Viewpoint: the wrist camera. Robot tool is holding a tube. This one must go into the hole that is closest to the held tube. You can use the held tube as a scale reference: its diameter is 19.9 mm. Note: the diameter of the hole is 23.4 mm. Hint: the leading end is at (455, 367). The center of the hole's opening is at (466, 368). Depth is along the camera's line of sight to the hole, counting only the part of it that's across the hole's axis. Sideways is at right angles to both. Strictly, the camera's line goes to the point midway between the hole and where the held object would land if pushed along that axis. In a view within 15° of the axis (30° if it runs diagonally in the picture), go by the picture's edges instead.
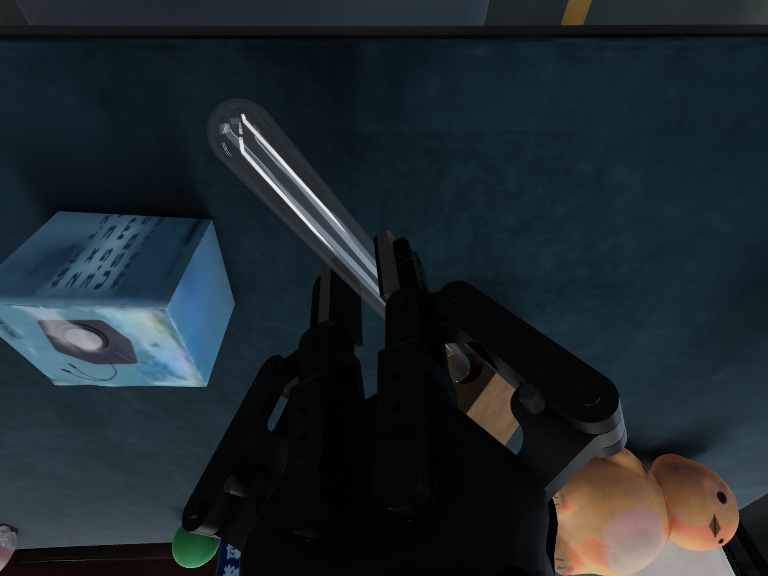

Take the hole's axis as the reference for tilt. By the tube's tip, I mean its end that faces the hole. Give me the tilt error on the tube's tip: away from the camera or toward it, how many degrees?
Away from the camera, 10°

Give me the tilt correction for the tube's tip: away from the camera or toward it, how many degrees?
Toward the camera, 10°

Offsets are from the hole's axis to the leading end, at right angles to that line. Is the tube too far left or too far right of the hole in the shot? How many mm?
Left, 5.5 mm

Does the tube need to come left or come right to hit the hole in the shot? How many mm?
Right, 5.5 mm

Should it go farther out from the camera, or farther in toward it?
Farther out from the camera, 5.1 mm.

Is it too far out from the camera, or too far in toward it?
Too far in toward the camera, 5.1 mm.
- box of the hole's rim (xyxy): [450, 353, 483, 383]
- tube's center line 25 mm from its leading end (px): (441, 352)
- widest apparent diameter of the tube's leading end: 31 px
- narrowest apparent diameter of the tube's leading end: 28 px
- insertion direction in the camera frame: [0.53, 0.61, 0.59]
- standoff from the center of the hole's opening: 14.2 mm
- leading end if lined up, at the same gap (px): (457, 357)
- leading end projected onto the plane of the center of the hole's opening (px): (464, 378)
